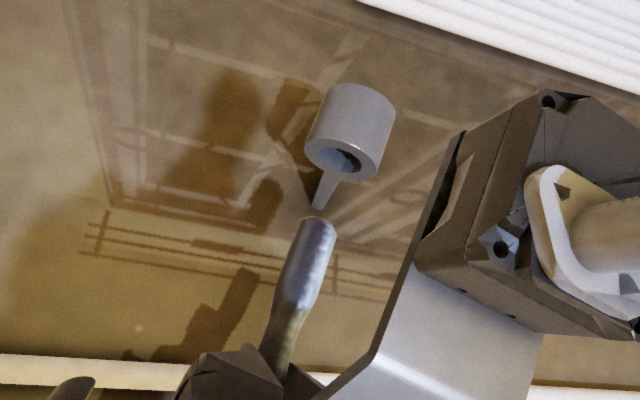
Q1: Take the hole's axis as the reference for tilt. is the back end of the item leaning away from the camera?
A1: no
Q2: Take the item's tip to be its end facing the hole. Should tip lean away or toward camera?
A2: toward
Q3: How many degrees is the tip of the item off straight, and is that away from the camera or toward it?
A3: 12°, away from the camera
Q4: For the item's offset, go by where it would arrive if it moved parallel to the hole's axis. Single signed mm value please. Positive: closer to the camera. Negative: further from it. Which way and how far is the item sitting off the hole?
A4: 3.1
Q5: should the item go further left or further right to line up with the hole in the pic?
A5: further left
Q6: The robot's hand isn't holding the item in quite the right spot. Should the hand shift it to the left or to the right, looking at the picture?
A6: It should shift it to the left.
